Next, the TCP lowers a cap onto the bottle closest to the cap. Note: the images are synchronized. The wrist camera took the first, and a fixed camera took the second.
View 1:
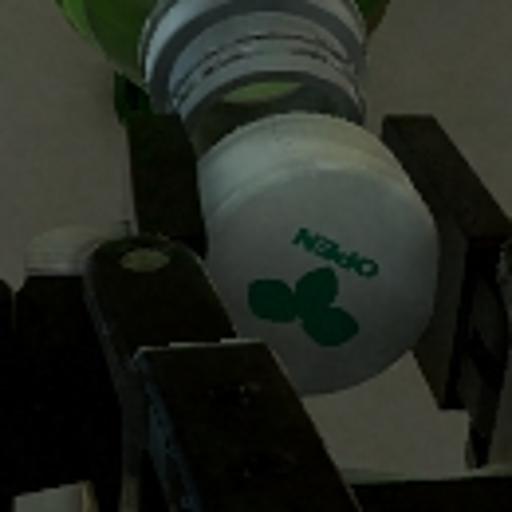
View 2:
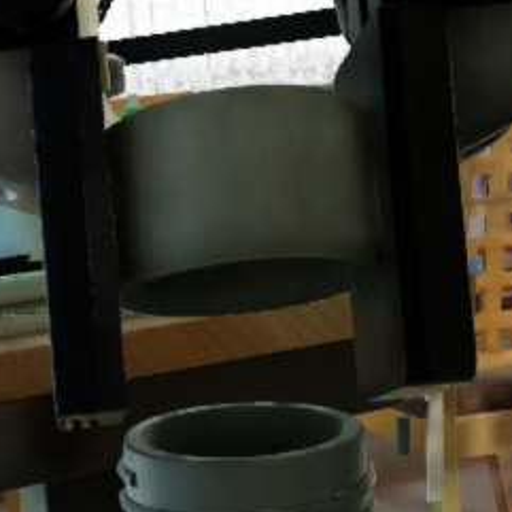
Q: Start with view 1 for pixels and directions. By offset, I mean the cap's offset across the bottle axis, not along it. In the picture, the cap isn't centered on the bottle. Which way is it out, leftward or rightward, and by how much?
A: Rightward, 1.0 mm
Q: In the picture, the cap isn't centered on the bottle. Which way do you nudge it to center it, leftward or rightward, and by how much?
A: Leftward, 1.0 mm
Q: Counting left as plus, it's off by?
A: -1.0 mm
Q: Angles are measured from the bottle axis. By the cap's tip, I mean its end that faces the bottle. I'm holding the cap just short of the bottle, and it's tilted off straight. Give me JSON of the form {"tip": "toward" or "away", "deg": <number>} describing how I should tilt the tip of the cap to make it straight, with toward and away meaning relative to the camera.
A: {"tip": "toward", "deg": 20}
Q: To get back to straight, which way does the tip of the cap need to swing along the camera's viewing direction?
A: Toward the camera
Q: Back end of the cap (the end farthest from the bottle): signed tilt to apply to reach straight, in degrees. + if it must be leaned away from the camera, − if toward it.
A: 20°
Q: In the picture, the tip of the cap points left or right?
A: left
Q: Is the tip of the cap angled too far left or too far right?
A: Too far left
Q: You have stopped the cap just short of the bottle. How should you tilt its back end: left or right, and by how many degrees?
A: Left, 5°
